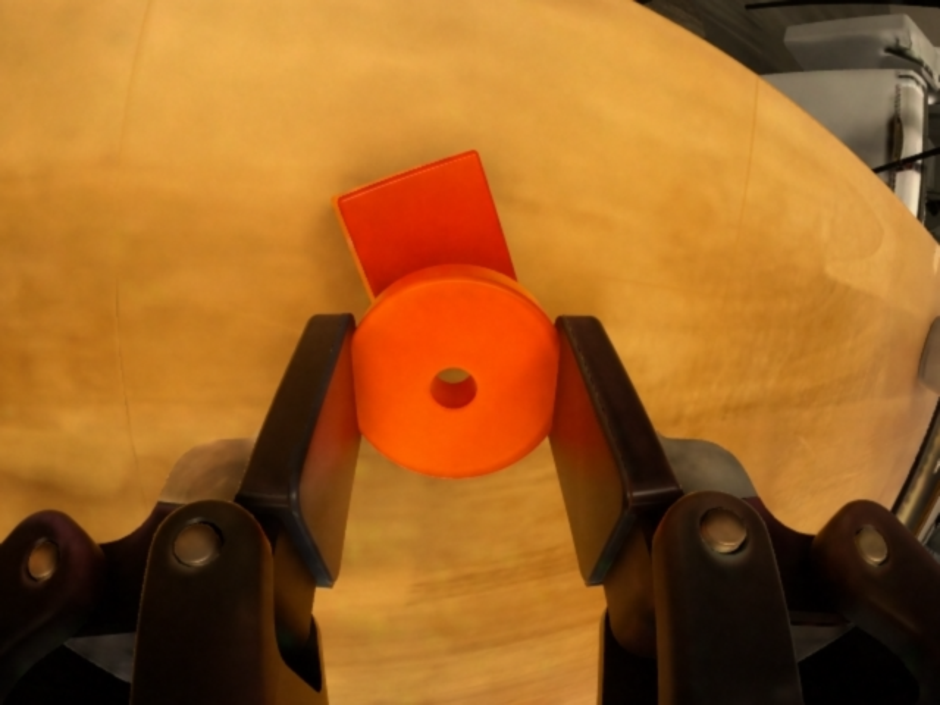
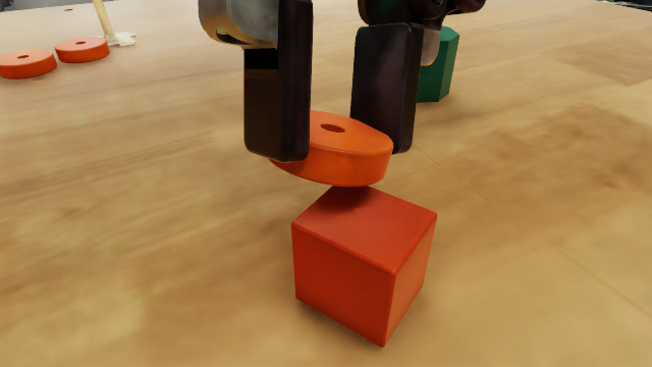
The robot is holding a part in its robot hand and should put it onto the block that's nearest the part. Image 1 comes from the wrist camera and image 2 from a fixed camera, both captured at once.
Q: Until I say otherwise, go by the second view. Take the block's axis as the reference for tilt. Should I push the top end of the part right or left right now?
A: Left

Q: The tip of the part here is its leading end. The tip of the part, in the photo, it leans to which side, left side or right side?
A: left

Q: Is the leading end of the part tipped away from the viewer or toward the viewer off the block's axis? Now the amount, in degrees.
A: toward, 13.0 deg

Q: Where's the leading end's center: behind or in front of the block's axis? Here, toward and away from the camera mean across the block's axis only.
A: behind

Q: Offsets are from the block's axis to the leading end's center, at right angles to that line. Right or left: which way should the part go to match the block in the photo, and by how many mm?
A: Right, 12.3 mm
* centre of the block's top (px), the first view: [438, 253]
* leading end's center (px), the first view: [455, 364]
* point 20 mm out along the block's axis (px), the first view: [474, 270]
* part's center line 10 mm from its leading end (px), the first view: [456, 389]
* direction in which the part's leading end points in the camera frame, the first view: [-0.04, -0.38, 0.92]
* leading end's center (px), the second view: [324, 159]
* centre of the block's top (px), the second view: [365, 216]
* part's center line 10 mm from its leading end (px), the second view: [331, 128]
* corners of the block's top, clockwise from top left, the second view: [288, 222], [342, 174], [439, 210], [395, 273]
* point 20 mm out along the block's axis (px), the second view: [369, 156]
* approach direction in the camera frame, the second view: [0.00, 0.81, 0.59]
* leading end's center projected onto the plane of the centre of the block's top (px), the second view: [324, 185]
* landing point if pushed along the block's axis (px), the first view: [441, 347]

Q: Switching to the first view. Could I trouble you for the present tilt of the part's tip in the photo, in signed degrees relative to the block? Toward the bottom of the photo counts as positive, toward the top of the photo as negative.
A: -2.4°

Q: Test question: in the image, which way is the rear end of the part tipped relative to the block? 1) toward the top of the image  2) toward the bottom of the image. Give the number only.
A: 2
